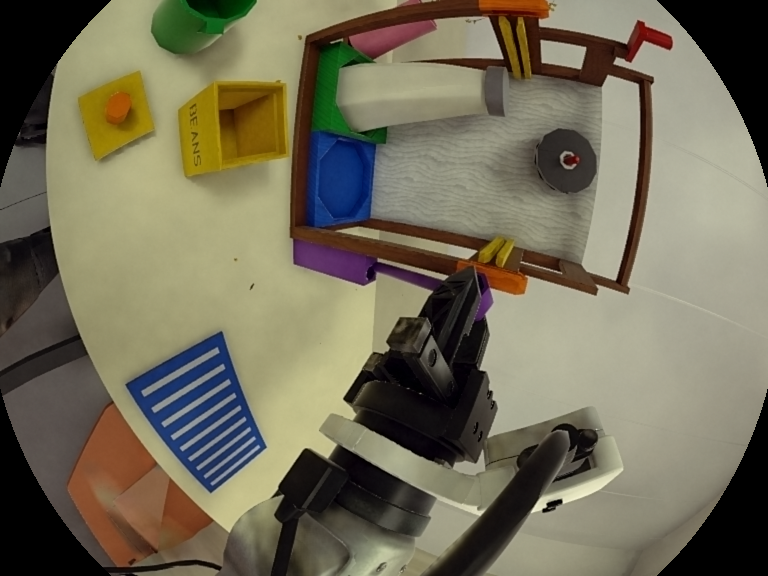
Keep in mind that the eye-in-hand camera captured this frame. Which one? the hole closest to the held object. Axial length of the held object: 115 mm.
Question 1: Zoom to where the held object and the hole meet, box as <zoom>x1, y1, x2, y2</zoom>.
<zoom>340, 200, 440, 300</zoom>
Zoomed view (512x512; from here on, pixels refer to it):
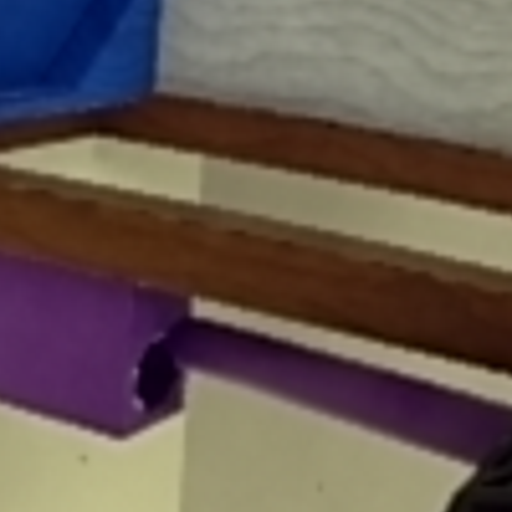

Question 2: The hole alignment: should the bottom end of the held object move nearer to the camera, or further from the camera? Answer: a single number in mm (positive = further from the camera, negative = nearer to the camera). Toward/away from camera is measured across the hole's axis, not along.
+1.6

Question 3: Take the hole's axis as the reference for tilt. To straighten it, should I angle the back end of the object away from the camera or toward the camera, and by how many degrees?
Away from the camera, 27 degrees

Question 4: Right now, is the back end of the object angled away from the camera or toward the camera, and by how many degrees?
Toward the camera, 27 degrees

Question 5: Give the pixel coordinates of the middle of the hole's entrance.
(158, 373)

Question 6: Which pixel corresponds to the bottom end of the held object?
(181, 338)

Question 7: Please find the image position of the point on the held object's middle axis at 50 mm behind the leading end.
(369, 396)

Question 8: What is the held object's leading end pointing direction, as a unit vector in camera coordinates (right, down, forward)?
[-0.56, -0.23, 0.80]

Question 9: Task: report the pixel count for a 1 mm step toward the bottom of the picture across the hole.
5.8

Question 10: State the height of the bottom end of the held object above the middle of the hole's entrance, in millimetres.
3.5 mm

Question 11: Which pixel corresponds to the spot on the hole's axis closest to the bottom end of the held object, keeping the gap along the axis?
(175, 378)

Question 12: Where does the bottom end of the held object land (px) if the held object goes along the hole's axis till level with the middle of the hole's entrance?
(164, 334)

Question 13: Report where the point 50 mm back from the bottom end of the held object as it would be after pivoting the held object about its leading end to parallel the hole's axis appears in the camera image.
(453, 410)

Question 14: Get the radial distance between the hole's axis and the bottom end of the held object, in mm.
7.0 mm

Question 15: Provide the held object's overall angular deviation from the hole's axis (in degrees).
27°
